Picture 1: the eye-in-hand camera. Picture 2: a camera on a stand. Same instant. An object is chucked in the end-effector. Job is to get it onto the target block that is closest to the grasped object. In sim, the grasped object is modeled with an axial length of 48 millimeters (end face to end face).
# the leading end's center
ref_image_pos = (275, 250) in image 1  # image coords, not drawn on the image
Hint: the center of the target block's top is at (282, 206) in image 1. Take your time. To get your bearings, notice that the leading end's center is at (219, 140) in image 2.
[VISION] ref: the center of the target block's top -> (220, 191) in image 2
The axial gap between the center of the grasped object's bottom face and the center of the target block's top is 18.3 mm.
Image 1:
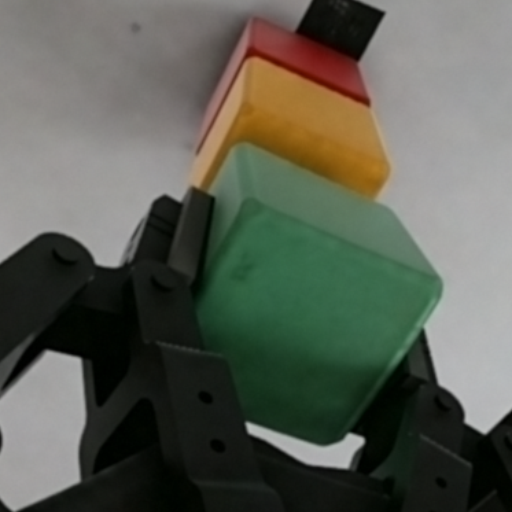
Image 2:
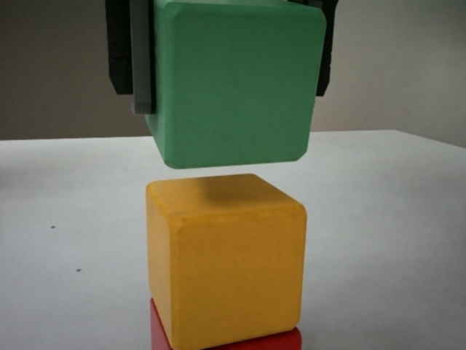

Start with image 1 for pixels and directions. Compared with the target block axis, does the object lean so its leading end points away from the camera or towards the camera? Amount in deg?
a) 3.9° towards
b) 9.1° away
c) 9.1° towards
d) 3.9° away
b
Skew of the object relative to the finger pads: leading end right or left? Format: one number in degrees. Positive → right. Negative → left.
-0.7
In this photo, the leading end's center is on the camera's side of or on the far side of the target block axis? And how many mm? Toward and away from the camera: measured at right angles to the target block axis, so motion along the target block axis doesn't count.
3.0 mm to the far side
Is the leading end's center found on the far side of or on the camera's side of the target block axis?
far side
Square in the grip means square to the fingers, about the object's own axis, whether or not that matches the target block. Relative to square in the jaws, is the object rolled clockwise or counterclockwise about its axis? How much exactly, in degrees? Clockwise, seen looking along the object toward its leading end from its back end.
2.3° counterclockwise
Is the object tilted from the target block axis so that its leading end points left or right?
left
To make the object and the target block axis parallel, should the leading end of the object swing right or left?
right
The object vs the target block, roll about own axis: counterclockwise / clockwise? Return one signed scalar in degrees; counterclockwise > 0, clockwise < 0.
-2.1
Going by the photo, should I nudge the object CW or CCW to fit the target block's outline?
Nudge it 2.1° CCW.
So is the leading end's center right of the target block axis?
no
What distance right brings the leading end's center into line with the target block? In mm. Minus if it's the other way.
2.0
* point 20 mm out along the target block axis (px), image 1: (283, 244)
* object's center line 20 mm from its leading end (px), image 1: (283, 283)
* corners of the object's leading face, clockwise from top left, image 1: (237, 136), (394, 208), (308, 348), (155, 285)
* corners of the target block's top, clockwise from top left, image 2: (145, 179), (254, 171), (309, 205), (171, 220)
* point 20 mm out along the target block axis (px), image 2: (221, 137)
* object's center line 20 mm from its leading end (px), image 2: (222, 86)
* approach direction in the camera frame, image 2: [-0.02, 0.97, 0.26]
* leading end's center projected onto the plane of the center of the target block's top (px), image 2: (218, 188)
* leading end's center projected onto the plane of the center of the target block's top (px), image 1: (275, 215)
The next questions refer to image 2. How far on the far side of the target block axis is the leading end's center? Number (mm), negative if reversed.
3.5
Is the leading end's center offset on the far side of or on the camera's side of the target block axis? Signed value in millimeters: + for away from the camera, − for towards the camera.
3.5
